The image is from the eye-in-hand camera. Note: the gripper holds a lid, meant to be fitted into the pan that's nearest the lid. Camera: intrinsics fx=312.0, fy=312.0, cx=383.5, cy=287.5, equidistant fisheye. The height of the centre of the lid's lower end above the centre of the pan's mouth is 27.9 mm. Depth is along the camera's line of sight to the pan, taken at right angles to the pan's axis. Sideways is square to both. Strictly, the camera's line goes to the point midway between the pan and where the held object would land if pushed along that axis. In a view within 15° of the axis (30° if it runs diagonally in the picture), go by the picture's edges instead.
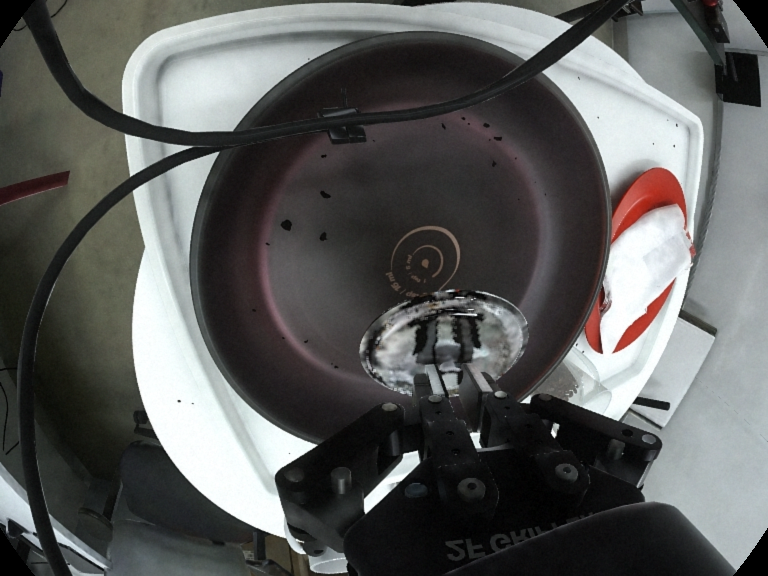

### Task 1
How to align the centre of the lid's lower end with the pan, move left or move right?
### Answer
Right

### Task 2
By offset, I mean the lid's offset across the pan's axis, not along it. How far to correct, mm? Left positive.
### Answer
-26 mm

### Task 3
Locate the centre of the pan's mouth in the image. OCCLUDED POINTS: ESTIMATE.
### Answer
(454, 296)

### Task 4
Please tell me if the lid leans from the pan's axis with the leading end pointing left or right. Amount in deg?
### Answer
22 degrees right

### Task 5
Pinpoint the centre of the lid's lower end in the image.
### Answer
(445, 353)

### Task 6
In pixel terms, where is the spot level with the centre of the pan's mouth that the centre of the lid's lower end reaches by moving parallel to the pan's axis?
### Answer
(427, 327)

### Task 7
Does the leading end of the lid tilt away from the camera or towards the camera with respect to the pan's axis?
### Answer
Towards

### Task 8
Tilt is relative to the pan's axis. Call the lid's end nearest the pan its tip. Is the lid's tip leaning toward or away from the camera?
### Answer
It's leaning toward the camera.

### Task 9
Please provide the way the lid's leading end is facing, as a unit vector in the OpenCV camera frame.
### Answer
[0.01, -0.66, 0.75]

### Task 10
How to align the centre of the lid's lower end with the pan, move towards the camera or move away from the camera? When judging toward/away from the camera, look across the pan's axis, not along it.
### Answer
Towards

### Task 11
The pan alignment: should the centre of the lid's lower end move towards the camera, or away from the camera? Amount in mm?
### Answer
6 mm towards
